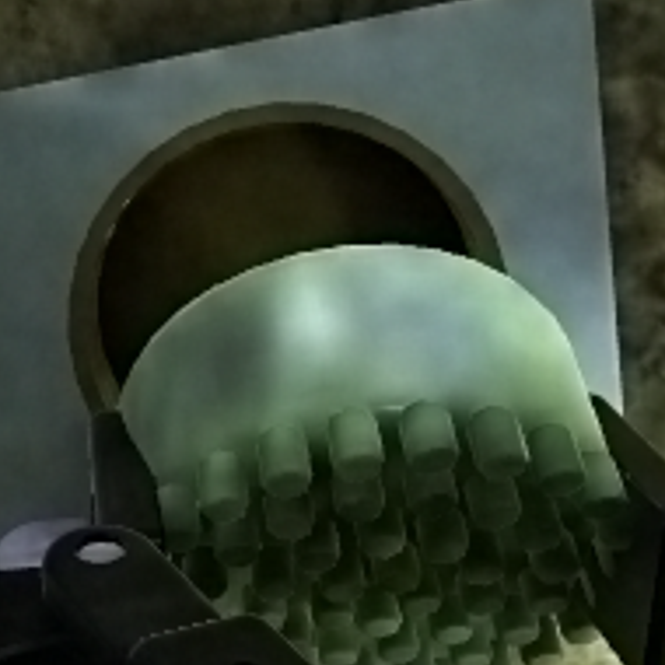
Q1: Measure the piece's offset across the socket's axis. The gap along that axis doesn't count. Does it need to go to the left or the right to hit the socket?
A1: left

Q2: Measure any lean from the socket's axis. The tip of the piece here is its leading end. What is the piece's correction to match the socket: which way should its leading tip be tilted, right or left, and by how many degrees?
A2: Right, 7.7 degrees

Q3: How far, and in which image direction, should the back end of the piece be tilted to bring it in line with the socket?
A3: 7.7° to the left

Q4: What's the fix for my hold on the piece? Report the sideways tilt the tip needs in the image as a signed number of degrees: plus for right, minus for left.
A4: 7.7°

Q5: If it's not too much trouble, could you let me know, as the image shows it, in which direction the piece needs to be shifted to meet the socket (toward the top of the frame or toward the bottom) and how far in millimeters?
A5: Toward the top of the frame, 4.2 mm

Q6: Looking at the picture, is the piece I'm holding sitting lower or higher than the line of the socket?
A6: lower

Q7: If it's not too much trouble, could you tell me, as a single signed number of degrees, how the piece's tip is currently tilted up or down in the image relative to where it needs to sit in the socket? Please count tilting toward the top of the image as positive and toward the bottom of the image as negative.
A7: +34.4°

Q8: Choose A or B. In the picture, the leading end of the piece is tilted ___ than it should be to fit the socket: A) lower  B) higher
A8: B
